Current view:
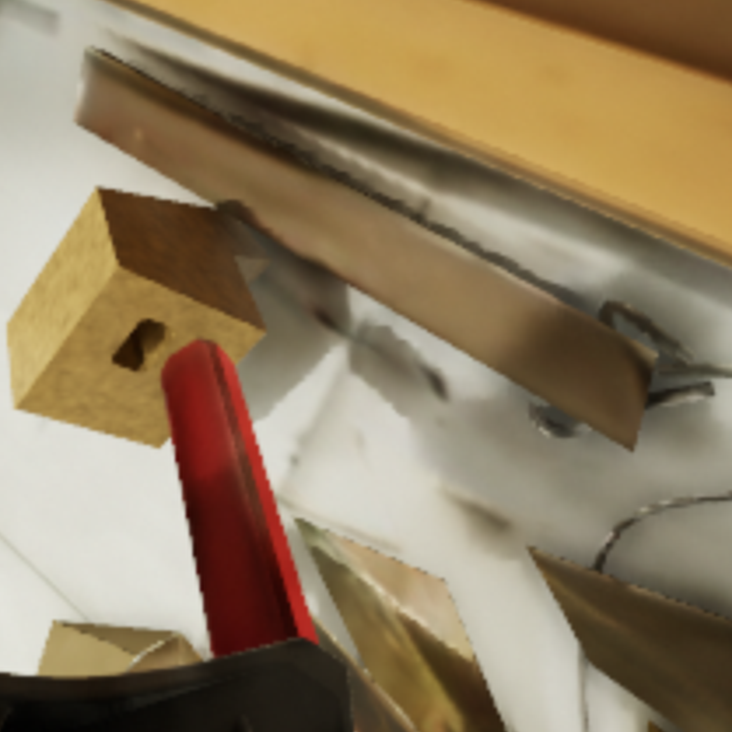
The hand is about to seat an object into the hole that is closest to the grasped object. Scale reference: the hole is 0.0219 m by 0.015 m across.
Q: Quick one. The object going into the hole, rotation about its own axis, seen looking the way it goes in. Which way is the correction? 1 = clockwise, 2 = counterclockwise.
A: 2
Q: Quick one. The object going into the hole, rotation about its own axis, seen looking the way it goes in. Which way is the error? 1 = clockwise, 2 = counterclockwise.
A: 1
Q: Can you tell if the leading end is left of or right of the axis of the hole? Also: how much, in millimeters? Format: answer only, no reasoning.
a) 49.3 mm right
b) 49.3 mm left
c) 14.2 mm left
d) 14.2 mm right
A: d
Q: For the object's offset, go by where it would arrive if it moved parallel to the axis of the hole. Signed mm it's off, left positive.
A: -14.2 mm
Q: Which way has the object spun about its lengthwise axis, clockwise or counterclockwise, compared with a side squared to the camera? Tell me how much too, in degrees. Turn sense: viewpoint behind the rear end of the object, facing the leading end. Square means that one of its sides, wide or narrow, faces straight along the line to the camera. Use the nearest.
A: 24 degrees counterclockwise
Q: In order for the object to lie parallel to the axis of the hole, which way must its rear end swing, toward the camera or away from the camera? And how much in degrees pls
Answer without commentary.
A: 4 degrees away
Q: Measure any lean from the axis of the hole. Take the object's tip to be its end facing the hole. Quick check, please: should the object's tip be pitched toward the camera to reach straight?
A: Yes
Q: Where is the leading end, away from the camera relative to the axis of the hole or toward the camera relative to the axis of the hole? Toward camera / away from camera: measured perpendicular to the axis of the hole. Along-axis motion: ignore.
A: toward
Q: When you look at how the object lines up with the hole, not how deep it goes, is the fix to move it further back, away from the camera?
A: Yes
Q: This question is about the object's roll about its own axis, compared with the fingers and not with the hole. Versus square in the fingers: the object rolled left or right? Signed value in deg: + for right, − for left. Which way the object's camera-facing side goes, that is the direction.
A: 21
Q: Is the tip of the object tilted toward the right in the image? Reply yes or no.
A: yes
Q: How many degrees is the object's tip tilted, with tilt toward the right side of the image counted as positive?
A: 4°
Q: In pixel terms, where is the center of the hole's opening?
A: [144, 346]
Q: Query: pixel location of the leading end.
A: [193, 356]
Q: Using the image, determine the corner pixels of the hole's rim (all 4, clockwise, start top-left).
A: [143, 316], [181, 331], [144, 375], [107, 362]
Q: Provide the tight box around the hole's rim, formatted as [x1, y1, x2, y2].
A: [107, 316, 181, 375]
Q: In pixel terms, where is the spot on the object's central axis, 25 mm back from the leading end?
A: [206, 413]
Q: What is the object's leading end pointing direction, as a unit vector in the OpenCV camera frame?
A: [-0.17, -0.69, 0.70]
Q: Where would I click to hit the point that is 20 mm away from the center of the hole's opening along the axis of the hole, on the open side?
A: [156, 389]
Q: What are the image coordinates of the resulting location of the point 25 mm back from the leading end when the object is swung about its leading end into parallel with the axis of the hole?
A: [213, 415]
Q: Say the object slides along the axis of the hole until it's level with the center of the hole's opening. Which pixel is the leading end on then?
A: [182, 323]
